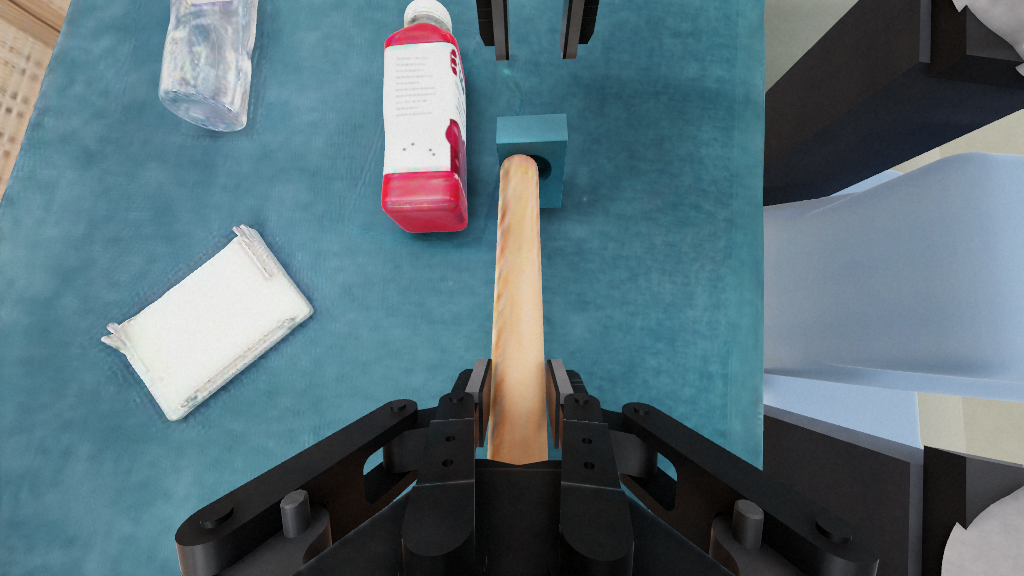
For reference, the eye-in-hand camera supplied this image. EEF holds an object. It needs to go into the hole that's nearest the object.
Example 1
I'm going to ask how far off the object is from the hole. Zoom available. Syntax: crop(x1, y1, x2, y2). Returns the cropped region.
crop(400, 110, 600, 310)
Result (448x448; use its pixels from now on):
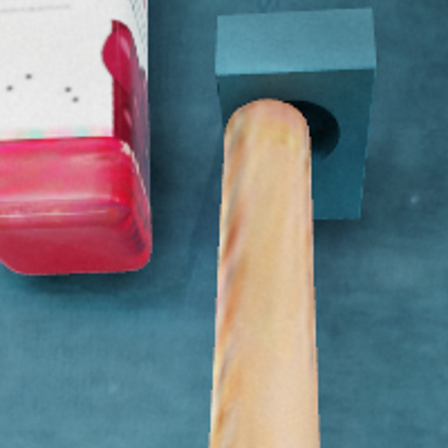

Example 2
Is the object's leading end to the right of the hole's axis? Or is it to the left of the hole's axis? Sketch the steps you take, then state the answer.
Leading end at (267, 132), hole at (293, 136)
Gap along the axis ≈ 2.2 mm
Pushed straight in, it lands at (267, 127)
Its miss has a component of 25.8 px to the left
Scale that way ≈ 3.18 px/mm
Offset = 25.8 / 3.18 = 8.1 mm
So: left

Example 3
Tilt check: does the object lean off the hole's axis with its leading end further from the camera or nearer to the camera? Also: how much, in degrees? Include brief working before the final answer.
Leading end at (267, 132)
50 mm back along its center line: (266, 256)
If it were straight, that would be at (266, 268)
The difference has a component of 11.2 px nearer to the camera
At about 2.02 px/mm, that's 11.2 / 2.02 = 5.5 mm
Its tail end leans asin(5.5 / 50) = 6° that way, so its leading end points further from the camera
So: further, 6 deg

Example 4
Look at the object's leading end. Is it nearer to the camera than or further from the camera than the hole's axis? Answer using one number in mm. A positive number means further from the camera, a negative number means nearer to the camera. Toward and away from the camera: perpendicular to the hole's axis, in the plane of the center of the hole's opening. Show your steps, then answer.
Leading end at (267, 132), hole at (293, 136)
Gap along the axis ≈ 2.2 mm
Pushed straight in, it lands at (267, 127)
Its miss has a component of 9.6 px nearer to the camera
Scale that way ≈ 2.32 px/mm
Offset = 9.6 / 2.32 = 4.1 mm
So: -4.1

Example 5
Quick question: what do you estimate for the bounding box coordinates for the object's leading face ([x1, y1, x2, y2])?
[225, 97, 308, 164]

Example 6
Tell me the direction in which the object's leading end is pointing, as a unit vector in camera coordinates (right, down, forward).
[0.01, -0.87, 0.50]
